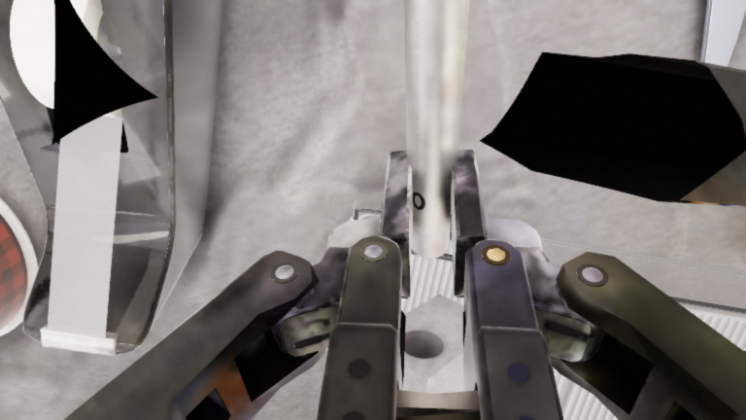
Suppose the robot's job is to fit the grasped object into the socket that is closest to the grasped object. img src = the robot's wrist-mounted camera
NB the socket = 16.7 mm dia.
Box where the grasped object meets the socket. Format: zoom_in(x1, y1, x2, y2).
zoom_in(290, 130, 580, 420)
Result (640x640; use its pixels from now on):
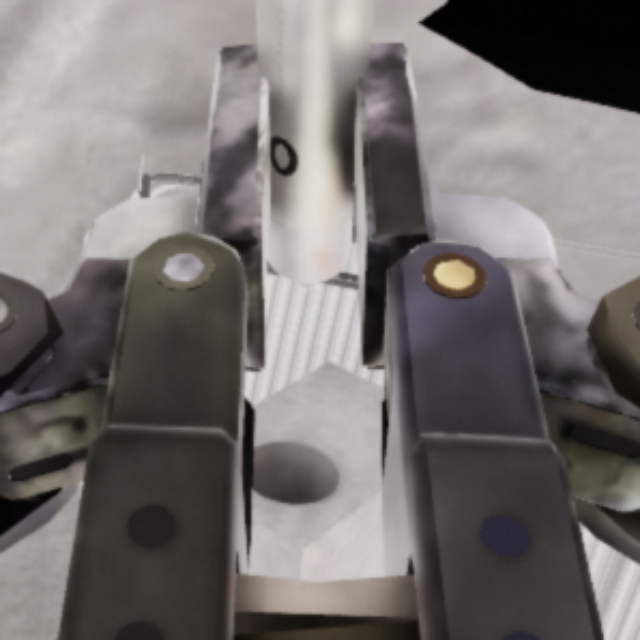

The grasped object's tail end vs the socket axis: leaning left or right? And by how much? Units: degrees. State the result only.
left, 3 degrees

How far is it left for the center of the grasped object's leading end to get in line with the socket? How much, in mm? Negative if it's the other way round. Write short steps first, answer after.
Leading end at (306, 284), socket at (289, 471)
Gap along the axis ≈ 35.2 mm
Pushed straight in, it lands at (285, 473)
Its miss has a component of 3.3 px left
Scale that way ≈ 6.07 px/mm
Offset = 3.3 / 6.07 = 0.5 mm
Answer: -0.5

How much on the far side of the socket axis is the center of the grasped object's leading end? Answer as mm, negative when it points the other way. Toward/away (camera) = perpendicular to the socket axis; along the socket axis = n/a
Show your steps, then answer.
Leading end at (306, 284), socket at (289, 471)
Gap along the axis ≈ 35.2 mm
Pushed straight in, it lands at (285, 473)
Its miss has a component of 2.2 px closer to the camera
Scale that way ≈ 3.64 px/mm
Offset = 2.2 / 3.64 = 0.6 mm
Answer: -0.6

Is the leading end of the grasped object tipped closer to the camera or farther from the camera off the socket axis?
farther

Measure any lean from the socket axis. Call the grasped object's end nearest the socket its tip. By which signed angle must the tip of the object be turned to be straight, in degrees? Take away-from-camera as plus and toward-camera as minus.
-27°
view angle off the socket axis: 54 degrees
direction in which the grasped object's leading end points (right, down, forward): [0.07, 0.68, 0.73]
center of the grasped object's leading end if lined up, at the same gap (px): (310, 282)
